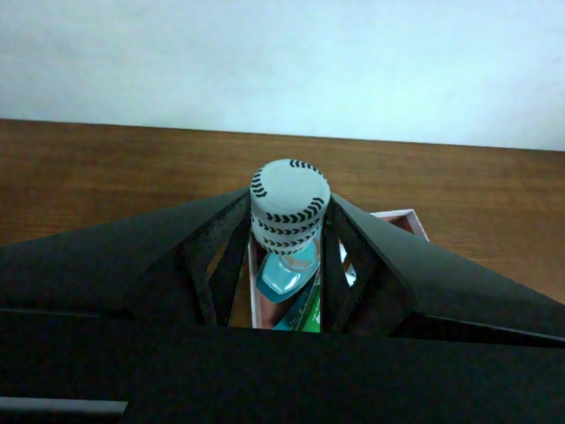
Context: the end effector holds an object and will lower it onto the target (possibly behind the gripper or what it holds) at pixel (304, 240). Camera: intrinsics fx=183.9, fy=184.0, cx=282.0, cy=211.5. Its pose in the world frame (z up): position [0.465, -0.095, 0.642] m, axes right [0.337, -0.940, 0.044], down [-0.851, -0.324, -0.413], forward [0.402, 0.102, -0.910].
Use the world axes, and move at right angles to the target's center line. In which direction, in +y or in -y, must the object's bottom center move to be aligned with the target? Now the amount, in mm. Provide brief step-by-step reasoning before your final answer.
Move right ≈ 12.9 mm, along [0.01, -1.00, 0.00]
Move away from the camera ≈ 0.2 mm, along [1.00, 0.01, 0.00]
y: 12.9 × -1.0 + 0.2 × 0.01 = -12.9 mm
So: -y, 12.9 mm
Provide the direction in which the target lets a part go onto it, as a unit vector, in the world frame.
[0.00, 0.00, -1.00]
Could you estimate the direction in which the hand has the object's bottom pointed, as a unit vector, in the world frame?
[-0.15, -0.02, -0.99]
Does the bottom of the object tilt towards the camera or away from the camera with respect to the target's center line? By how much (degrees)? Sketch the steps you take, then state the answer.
If it were straight, the object would be seen about 20° from end-on
It's seen about 29° from end-on
Its rear end leans 29 - 20 = 9° away from the camera, so its bottom points towards the camera
So: towards, 9°
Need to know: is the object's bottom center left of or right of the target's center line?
left
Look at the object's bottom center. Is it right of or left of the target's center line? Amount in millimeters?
left, 12.9 mm
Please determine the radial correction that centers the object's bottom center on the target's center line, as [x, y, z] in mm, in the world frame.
[0.3, -12.9, 0.0]
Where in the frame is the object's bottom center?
x=283, y=227
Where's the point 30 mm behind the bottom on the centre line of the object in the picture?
x=289, y=191
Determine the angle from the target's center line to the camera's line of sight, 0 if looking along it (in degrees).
18°
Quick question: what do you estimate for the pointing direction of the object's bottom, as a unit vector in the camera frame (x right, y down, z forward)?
[-0.07, 0.54, 0.84]
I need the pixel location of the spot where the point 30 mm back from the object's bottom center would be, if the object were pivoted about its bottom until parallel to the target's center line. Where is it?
x=287, y=200
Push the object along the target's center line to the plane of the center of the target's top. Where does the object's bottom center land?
x=283, y=233
